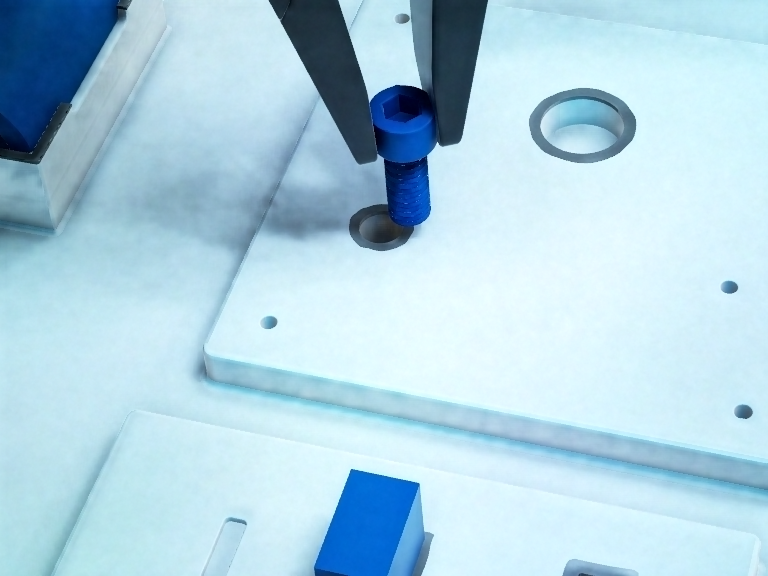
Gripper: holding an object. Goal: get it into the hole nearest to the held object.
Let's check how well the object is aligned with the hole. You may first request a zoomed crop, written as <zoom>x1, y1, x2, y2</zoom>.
<zoom>300, 90, 530, 320</zoom>
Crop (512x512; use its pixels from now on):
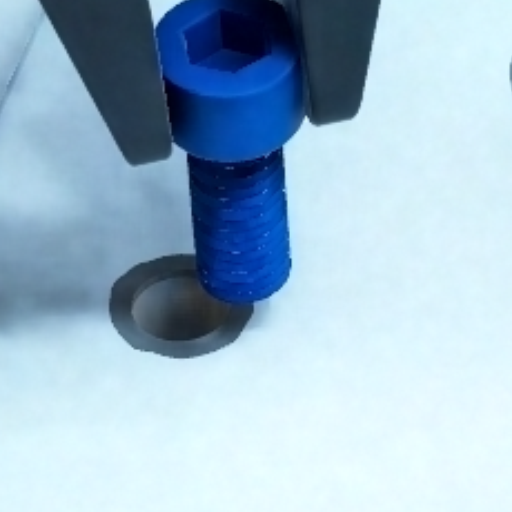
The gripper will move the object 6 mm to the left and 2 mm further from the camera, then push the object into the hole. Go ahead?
Not yet. Tilt the object's top 3 deg further from the camera, pivoting on its leading end. Then make that move, and slide it straight in.
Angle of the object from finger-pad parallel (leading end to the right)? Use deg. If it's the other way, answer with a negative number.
-1
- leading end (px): (244, 272)
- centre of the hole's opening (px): (181, 305)
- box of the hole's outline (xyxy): [131, 269, 230, 341]
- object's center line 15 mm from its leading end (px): (235, 155)
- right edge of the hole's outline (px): (231, 301)
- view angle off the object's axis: 42 deg
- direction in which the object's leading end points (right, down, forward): [0.06, 0.64, 0.77]
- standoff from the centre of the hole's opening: 5 mm
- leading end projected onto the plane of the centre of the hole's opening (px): (247, 314)
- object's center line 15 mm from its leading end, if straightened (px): (235, 149)
